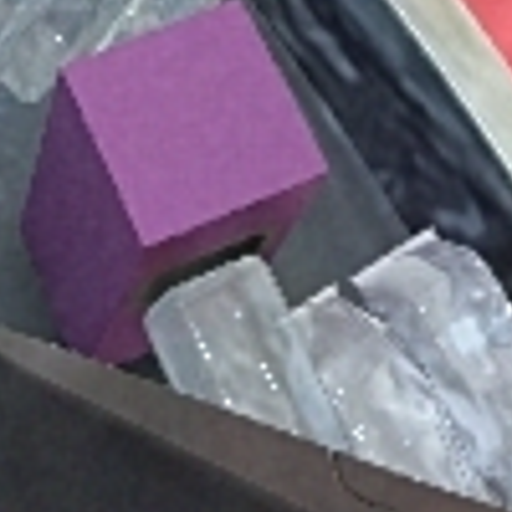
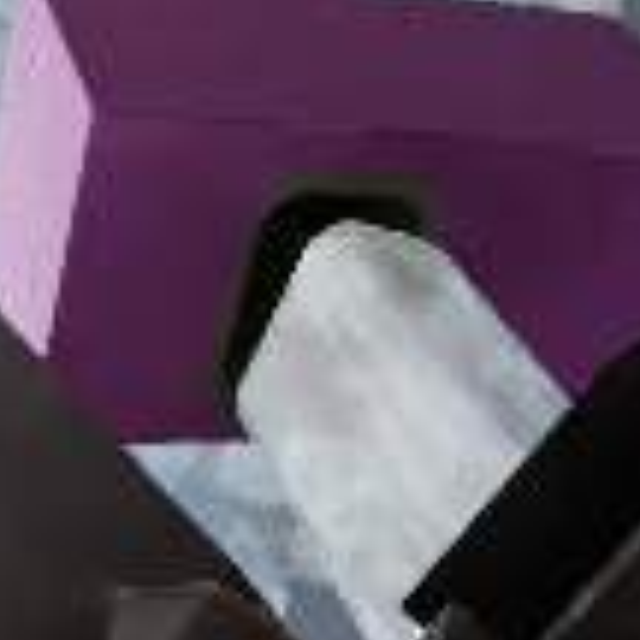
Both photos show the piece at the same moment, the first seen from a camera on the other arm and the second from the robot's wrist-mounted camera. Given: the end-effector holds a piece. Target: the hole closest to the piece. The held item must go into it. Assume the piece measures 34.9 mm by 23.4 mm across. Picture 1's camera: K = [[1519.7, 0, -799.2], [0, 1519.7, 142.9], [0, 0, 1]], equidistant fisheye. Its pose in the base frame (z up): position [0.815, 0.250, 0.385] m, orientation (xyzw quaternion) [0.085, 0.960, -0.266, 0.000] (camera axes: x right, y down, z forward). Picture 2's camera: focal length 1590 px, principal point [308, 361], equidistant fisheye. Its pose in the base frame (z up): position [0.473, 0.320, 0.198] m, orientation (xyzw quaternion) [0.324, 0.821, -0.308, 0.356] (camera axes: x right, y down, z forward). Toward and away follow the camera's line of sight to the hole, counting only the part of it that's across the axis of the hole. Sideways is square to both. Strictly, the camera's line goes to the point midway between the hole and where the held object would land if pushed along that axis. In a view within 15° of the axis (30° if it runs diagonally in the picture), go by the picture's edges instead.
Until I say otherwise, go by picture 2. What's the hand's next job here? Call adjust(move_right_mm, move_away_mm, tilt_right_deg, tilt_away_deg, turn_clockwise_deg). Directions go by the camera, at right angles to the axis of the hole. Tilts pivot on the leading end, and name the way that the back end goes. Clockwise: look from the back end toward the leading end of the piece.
adjust(0.0, -2.8, -4, 2, -13)
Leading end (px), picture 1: [200, 285]
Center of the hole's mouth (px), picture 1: [203, 269]
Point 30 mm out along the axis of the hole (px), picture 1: [247, 373]
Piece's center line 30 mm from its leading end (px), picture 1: [248, 387]
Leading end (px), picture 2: [335, 328]
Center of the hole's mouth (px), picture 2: [321, 302]
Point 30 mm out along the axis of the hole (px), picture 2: [396, 437]
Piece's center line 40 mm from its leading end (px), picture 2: [456, 501]
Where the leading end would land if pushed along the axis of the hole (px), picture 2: [328, 315]
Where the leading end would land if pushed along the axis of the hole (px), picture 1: [195, 274]
